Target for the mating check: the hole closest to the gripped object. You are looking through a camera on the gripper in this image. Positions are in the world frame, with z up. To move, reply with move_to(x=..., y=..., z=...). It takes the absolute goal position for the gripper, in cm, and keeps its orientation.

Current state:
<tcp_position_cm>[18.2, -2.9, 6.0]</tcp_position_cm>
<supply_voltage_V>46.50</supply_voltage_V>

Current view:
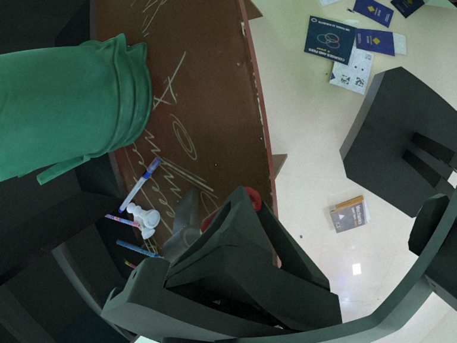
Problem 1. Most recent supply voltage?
46.50 V
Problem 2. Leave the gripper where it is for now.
move_to(x=18.2, y=-2.9, z=6.0)
